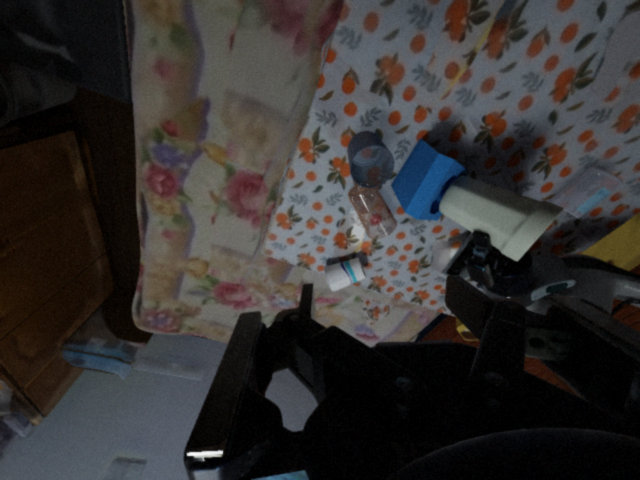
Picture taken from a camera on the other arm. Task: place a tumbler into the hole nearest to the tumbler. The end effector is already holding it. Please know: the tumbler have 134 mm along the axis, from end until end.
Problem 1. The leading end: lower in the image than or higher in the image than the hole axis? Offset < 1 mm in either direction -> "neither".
Higher
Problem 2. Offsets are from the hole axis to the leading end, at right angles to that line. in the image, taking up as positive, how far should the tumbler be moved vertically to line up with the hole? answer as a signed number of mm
-7.2 mm
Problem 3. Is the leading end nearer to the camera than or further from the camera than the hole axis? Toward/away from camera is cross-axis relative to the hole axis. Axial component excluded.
Further
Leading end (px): (450, 193)
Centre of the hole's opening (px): (443, 195)
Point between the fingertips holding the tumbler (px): (494, 208)
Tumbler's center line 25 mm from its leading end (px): (464, 200)
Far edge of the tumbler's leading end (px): (455, 196)
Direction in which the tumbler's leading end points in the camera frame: [-0.62, -0.55, 0.56]
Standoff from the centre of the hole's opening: 2.6 mm
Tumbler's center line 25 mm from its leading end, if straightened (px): (464, 200)
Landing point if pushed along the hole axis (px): (449, 193)
